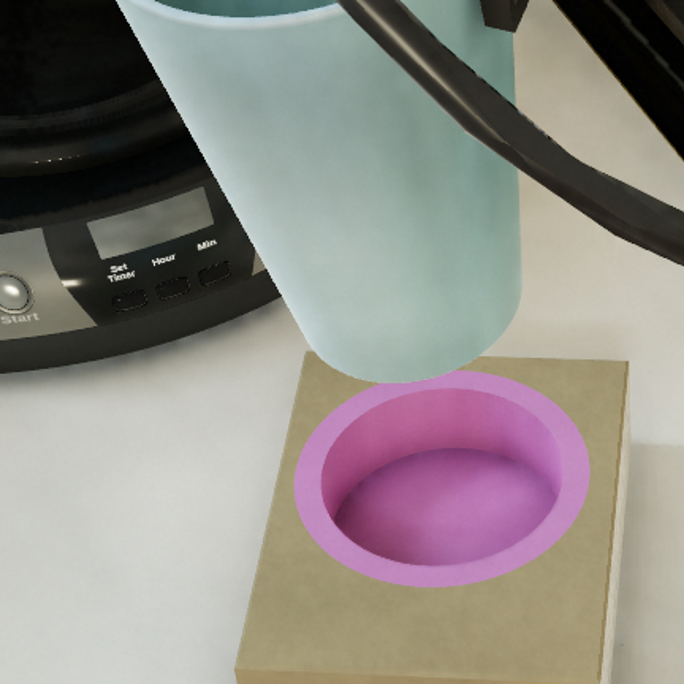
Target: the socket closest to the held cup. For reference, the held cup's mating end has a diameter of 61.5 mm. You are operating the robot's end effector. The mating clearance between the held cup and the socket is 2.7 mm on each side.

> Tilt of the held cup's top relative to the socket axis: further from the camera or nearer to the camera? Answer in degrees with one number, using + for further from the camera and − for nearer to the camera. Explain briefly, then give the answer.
Lower end at (412, 302)
50 mm back along its center line: (371, 156)
If it were straight, that would be at (396, 145)
The difference has a component of 7.4 px nearer to the camera
At about 2.72 px/mm, that's 7.4 / 2.72 = 2.7 mm
Its top leans asin(2.7 / 50) = 3° that way, so its lower end points further from the camera
Final answer: -3

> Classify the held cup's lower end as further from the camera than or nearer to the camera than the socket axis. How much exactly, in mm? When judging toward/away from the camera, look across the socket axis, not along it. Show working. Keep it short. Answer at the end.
Lower end at (412, 302), socket at (441, 474)
Gap along the axis ≈ 82.5 mm
Pushed straight in, it lands at (436, 526)
Its miss has a component of 51.7 px nearer to the camera
Scale that way ≈ 2.69 px/mm
Offset = 51.7 / 2.69 = 19.2 mm
Final answer: Nearer, 19.2 mm
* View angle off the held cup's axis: 45°
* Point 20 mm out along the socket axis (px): (436, 423)
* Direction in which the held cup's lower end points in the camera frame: [0.15, 0.67, 0.73]
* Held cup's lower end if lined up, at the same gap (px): (419, 250)
